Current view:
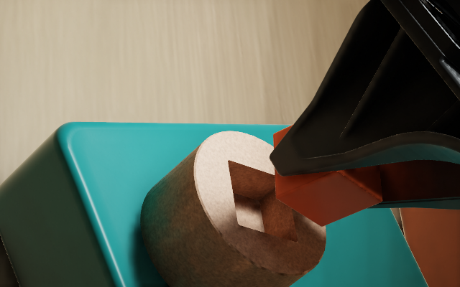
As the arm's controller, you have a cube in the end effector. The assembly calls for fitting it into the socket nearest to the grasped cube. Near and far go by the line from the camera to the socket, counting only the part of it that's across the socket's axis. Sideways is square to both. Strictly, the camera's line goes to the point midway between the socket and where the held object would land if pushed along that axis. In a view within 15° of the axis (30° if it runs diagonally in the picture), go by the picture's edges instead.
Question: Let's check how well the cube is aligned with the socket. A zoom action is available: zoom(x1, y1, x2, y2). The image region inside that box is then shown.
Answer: zoom(180, 117, 350, 287)
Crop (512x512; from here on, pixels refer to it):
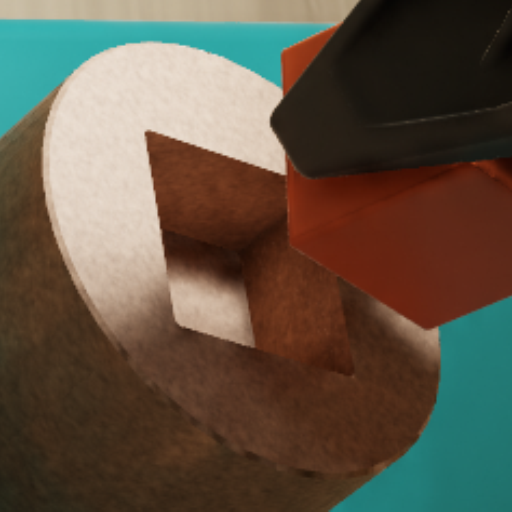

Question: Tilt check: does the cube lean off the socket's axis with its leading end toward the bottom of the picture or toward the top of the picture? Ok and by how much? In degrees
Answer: 13 degrees up

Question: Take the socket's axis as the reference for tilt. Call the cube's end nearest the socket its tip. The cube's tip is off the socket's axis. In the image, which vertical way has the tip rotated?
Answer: Up

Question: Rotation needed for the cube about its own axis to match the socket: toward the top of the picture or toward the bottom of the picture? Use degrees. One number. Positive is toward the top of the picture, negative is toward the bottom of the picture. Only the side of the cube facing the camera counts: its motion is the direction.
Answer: -3

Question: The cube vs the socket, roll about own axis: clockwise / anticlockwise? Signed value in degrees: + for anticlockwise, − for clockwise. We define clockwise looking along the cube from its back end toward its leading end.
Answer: -3

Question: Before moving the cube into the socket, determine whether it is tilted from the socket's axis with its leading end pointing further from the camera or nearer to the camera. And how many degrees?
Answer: 5 degrees nearer

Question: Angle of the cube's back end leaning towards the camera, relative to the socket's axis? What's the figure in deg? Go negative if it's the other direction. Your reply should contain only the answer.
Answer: -5

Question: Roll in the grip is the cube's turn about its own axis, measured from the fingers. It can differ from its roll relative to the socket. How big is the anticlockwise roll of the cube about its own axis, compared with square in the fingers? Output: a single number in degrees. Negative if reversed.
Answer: 0

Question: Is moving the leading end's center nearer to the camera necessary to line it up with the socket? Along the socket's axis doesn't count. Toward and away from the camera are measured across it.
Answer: Yes

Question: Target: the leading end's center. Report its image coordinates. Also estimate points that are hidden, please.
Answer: [351, 192]

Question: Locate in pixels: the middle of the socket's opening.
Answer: [249, 253]

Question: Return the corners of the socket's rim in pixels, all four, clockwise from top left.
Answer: [143, 128], [319, 186], [356, 378], [175, 324]

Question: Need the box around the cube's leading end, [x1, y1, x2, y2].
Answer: [277, 48, 426, 335]

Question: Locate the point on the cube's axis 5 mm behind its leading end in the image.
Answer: [382, 178]

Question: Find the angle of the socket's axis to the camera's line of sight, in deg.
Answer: 53

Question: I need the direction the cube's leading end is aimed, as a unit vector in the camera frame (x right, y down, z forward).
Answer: [-0.77, 0.37, 0.53]

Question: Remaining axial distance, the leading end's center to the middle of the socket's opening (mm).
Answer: 15 mm

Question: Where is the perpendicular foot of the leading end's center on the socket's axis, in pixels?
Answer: [323, 192]

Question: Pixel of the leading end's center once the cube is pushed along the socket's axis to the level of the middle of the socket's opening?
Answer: [277, 252]

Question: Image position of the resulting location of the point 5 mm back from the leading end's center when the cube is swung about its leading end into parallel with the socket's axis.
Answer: [376, 172]
